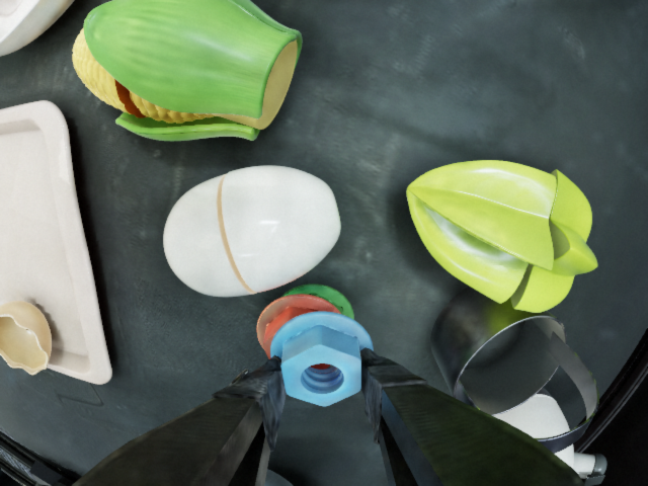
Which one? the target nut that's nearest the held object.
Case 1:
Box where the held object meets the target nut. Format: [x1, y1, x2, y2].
[200, 250, 380, 430]
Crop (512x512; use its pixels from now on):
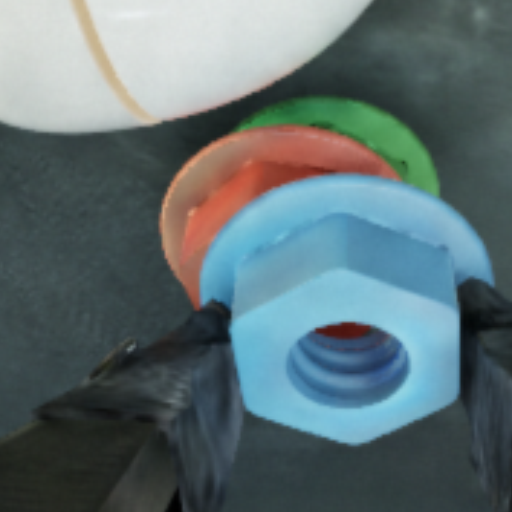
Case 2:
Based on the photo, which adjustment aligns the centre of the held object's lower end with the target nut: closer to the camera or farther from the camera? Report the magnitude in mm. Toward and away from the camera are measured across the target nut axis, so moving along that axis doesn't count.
farther, 2.9 mm
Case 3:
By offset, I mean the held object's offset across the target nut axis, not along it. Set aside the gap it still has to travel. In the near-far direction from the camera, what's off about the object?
It's too near the camera.
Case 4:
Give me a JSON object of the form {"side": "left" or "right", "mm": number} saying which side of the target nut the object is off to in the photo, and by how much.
{"side": "right", "mm": 7.1}
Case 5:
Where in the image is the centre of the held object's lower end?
(346, 291)
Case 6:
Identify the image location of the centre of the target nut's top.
(286, 294)
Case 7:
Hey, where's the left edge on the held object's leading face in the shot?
(200, 286)
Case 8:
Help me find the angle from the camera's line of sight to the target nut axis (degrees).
40.4°
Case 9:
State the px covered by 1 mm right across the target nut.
8.2
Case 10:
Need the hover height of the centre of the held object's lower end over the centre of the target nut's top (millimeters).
2.6 mm
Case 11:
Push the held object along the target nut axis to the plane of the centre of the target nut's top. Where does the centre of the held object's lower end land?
(346, 277)
